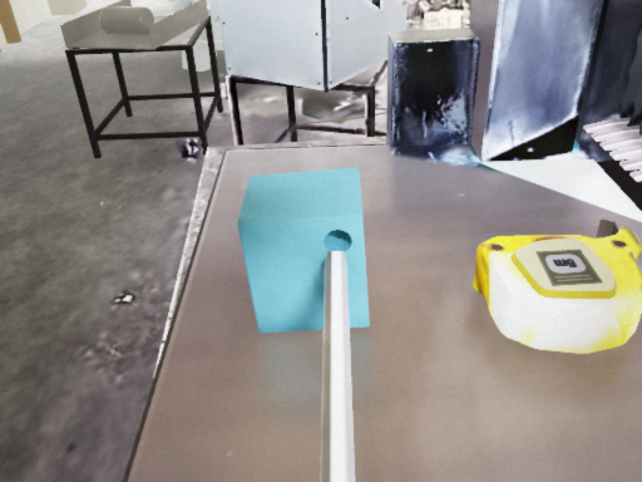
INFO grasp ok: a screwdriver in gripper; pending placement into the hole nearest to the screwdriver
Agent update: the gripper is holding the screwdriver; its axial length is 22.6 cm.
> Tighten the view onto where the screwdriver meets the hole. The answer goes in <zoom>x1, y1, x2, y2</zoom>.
<zoom>270, 180, 400, 310</zoom>
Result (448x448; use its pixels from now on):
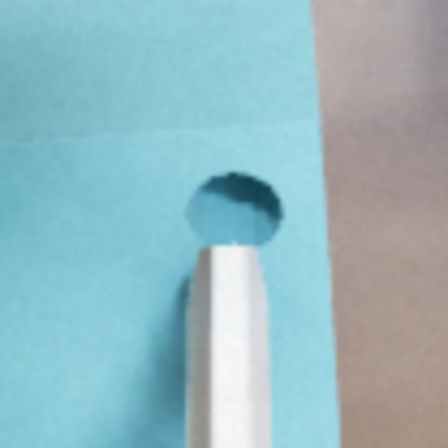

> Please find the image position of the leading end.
[227, 248]

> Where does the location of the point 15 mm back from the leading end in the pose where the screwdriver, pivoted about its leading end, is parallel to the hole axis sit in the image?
[228, 333]

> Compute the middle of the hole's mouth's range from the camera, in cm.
21.1 cm

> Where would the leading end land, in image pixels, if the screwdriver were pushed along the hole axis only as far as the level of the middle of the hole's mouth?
[227, 243]

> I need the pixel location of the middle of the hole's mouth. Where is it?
[233, 213]

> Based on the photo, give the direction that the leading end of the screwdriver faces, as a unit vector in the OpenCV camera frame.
[0.03, -0.52, 0.86]

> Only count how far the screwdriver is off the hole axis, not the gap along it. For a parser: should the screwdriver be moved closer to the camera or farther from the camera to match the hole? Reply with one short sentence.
It should be moved closer to the camera.

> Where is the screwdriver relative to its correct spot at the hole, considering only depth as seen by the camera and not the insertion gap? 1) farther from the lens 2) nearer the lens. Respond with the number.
1

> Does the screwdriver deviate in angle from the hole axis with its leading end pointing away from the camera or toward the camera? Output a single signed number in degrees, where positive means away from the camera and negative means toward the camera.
1.9

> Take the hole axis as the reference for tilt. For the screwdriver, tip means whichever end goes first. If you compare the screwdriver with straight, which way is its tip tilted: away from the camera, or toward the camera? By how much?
Away from the camera, 1.9 degrees
